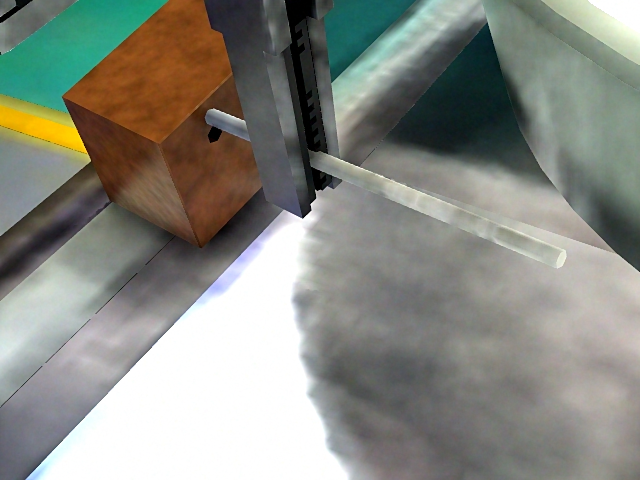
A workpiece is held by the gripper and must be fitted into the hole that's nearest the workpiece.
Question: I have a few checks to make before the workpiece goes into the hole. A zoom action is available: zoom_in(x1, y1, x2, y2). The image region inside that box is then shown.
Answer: zoom_in(160, 70, 260, 170)
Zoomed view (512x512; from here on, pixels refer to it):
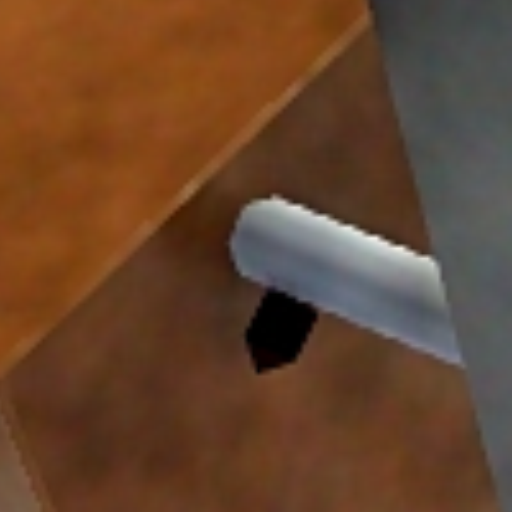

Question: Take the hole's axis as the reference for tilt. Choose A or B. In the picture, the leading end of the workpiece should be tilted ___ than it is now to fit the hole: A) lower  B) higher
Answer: B

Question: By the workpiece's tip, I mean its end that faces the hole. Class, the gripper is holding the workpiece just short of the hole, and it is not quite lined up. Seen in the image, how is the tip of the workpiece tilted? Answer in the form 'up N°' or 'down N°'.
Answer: down 2°

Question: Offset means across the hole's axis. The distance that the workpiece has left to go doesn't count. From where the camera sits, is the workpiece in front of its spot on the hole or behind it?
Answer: in front
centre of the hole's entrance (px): [281, 326]
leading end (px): [258, 236]
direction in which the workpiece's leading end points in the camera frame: [-0.76, -0.34, 0.56]
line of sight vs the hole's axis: 53°
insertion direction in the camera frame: [-0.76, -0.38, 0.52]
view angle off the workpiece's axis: 50°

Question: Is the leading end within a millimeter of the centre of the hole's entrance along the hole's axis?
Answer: yes
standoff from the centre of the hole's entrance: 0.3 mm
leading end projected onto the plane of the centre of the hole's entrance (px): [254, 234]
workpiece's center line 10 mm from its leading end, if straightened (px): [401, 302]
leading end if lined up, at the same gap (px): [285, 328]
